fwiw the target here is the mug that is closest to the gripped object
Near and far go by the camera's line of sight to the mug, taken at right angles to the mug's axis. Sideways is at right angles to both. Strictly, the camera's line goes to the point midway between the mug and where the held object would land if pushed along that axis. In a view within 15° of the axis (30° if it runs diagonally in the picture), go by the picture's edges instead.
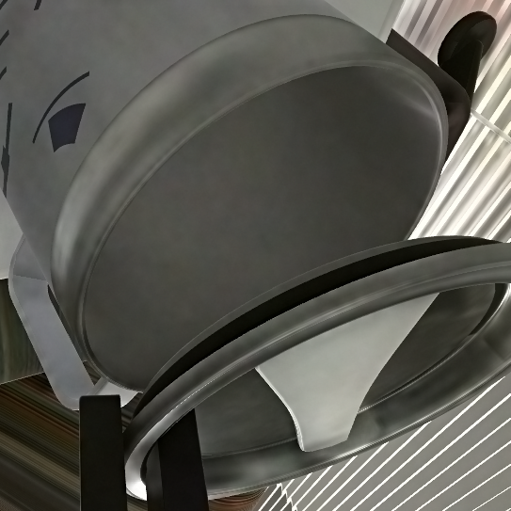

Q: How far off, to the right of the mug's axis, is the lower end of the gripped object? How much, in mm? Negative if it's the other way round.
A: -5.6

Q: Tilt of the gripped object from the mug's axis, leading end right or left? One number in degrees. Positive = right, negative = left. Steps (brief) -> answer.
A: Leading end at (314, 369)
10 mm back along its center line: (336, 411)
If it were straight, that would be at (343, 406)
The difference has a component of 8.6 px left
At about 5.11 px/mm, that's 8.6 / 5.11 = 1.7 mm
Its tail end leans asin(1.7 / 10) = 10° that way, so its leading end points right
Final answer: +10

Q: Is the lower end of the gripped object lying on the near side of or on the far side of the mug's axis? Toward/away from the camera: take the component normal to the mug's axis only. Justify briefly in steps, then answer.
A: Leading end at (314, 369), mug at (268, 266)
Gap along the axis ≈ 23.1 mm
Pushed straight in, it lands at (256, 293)
Its miss has a component of 14.1 px to the far side
Scale that way ≈ 2.31 px/mm
Offset = 14.1 / 2.31 = 6.1 mm
Final answer: Far side

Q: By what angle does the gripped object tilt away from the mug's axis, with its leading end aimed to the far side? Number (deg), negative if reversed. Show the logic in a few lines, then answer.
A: If it were straight, the gripped object would be seen about 69° from end-on
It's seen about 70° from end-on
Its tail end leans 70 - 69 = 1° to the far side, so its leading end points to the near side
Final answer: -1

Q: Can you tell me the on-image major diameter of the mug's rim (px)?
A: 422 px

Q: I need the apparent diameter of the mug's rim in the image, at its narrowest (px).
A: 225 px

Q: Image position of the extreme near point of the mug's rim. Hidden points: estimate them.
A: (182, 149)

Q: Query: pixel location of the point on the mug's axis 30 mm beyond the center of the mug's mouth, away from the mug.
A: (352, 370)

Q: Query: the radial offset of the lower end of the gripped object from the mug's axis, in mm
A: 8.3 mm
